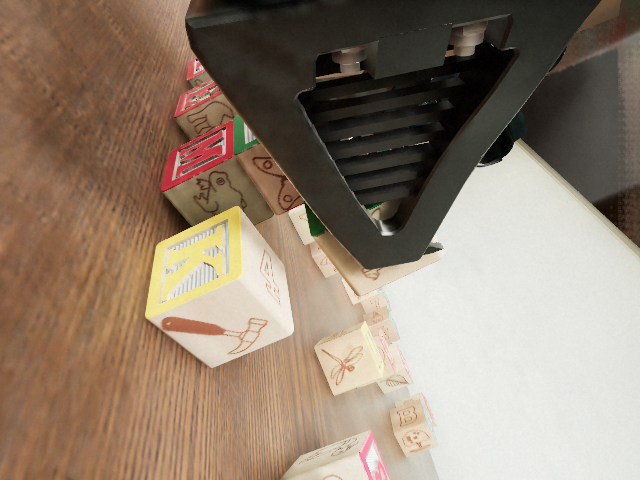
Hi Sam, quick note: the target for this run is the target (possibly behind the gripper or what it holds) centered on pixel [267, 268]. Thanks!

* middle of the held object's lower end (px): [327, 238]
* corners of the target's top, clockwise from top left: [239, 203], [284, 263], [295, 334], [243, 274]
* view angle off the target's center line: 73°
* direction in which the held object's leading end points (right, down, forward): [-0.87, 0.44, 0.21]
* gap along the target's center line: 18.7 mm
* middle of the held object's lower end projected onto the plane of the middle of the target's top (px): [274, 262]
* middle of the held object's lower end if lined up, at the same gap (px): [324, 242]
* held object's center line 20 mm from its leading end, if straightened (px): [386, 212]
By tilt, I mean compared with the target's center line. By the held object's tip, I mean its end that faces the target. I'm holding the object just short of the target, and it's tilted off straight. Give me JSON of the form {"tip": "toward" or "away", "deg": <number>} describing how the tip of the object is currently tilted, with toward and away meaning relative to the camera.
{"tip": "away", "deg": 3}
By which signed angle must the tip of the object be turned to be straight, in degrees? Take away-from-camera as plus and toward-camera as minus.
-3°
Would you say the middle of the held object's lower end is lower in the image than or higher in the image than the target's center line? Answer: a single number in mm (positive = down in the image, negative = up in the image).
-0.8
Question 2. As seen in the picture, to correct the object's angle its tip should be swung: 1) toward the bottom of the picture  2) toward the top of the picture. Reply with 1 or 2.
2
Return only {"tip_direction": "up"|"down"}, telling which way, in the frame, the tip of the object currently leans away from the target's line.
{"tip_direction": "down"}
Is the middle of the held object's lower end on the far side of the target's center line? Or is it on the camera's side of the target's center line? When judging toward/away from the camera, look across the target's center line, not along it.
far side
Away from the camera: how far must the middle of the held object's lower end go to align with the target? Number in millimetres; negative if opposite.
-10.5
